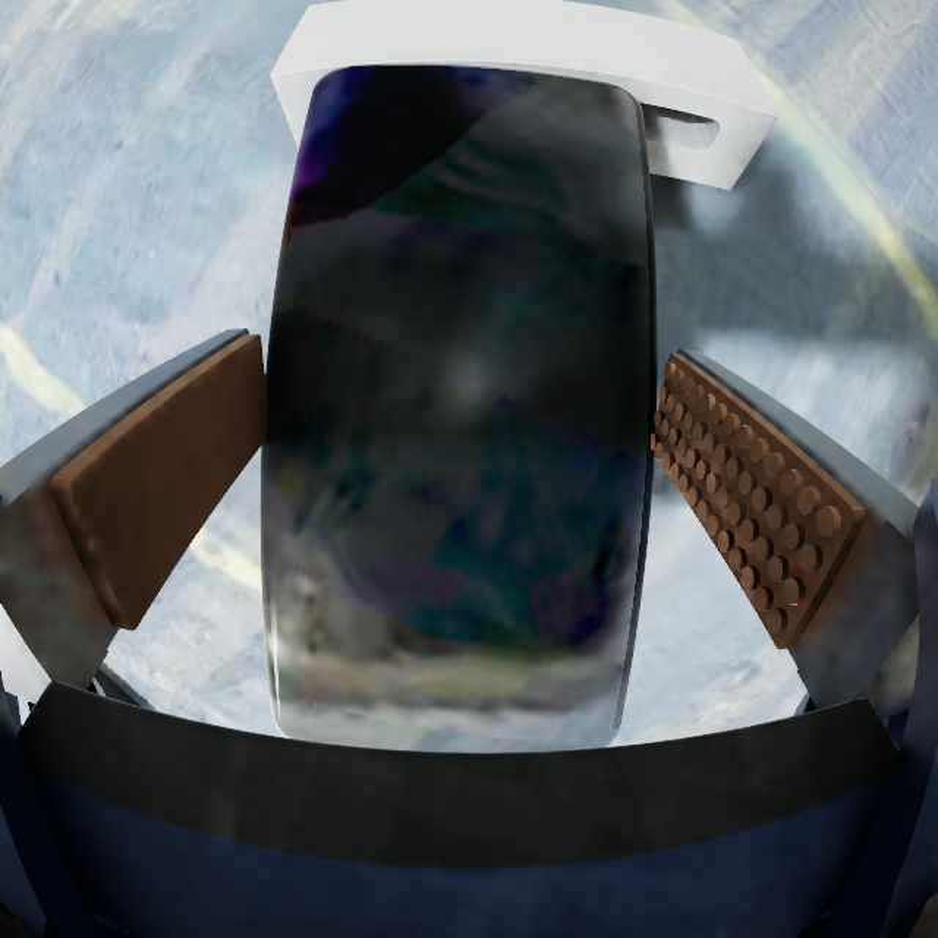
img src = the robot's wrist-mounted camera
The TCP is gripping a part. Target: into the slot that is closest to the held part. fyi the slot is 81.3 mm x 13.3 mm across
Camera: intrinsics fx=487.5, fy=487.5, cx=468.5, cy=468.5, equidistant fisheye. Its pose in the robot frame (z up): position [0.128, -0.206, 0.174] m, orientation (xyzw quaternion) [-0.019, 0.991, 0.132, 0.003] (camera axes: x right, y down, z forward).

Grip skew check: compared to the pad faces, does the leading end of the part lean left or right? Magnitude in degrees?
0 degrees
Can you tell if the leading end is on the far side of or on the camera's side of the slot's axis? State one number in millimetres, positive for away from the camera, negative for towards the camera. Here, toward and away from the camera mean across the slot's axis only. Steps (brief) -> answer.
Leading end at (479, 73), slot at (579, 111)
Gap along the axis ≈ 5.4 mm
Pushed straight in, it lands at (480, 62)
Its miss has a component of 52.5 px towards the camera
Scale that way ≈ 2.89 px/mm
Offset = 52.5 / 2.89 = 18.2 mm
So: -18.2
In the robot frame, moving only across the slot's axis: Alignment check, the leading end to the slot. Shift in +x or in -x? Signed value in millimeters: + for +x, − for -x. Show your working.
Move right ≈ 24.5 mm, along [-0.99, -0.07, 0.14]
Move away from the camera ≈ 18.1 mm, along [-0.16, 0.42, -0.89]
x: 24.5 × -0.99 + 18.1 × -0.16 = -27.2 mm
So: -27.2
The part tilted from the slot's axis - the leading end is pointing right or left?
Right
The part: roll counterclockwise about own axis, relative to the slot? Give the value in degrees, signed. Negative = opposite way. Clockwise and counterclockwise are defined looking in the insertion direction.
-2
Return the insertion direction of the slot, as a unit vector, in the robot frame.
[0.00, -0.91, -0.42]
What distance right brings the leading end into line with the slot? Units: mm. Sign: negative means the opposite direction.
24.5
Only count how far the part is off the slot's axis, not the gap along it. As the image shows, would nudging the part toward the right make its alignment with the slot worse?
No
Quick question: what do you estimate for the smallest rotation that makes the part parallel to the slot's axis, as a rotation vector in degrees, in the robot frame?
[13, 0, 1]
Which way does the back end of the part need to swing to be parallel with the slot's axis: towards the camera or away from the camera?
Towards
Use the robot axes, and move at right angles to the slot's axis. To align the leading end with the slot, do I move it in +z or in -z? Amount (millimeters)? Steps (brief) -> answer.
Move right ≈ 24.5 mm, along [-0.99, -0.07, 0.14]
Move away from the camera ≈ 18.1 mm, along [-0.16, 0.42, -0.89]
z: 24.5 × 0.14 + 18.1 × -0.89 = -12.7 mm
So: 12.7 mm -z
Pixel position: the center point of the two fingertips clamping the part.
(461, 369)
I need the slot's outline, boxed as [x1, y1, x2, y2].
[426, 84, 724, 152]
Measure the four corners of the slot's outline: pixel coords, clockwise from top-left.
(426, 84), (724, 122), (707, 152), (429, 120)
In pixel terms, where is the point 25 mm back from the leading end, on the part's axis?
(475, 150)
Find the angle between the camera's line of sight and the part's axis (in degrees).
46
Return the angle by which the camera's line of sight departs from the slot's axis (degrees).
38
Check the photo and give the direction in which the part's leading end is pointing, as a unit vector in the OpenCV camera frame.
[0.05, -1.00, -0.05]
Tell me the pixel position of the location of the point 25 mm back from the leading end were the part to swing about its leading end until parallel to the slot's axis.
(476, 134)
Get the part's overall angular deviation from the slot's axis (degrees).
13
